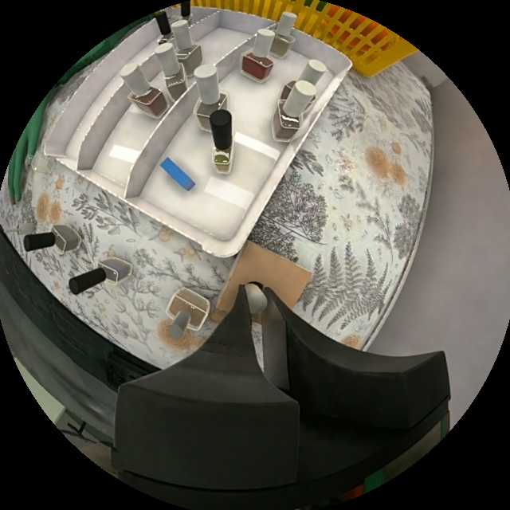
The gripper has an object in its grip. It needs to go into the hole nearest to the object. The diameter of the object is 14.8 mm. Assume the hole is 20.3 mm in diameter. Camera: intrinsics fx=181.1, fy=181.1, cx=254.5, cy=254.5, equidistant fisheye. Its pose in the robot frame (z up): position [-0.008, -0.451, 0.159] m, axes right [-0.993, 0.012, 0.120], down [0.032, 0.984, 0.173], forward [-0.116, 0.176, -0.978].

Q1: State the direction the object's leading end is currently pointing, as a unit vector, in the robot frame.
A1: [0.02, 0.15, -0.99]
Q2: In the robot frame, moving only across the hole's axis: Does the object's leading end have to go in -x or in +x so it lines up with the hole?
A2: -x
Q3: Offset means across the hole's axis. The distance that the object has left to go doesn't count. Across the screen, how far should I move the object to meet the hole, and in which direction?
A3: 2.1 mm to the right
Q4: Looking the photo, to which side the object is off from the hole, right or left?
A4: Left
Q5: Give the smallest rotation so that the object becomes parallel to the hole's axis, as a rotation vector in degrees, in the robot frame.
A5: [-9, 1, 0]
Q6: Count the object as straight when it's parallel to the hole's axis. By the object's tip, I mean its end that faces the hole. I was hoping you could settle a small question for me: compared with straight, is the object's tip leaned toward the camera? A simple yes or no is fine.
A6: No
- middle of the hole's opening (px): (253, 293)
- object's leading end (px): (250, 293)
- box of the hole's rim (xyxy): [240, 281, 266, 305]
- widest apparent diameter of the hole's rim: 26 px
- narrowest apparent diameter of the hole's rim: 23 px
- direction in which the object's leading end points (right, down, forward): [-0.13, -0.02, 0.99]
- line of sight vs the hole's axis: 23°
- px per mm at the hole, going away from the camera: 1.2
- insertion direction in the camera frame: [-0.12, -0.17, 0.98]
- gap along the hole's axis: 1.3 mm
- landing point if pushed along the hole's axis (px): (250, 292)
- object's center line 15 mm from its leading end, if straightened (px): (252, 300)
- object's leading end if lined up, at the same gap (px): (253, 294)
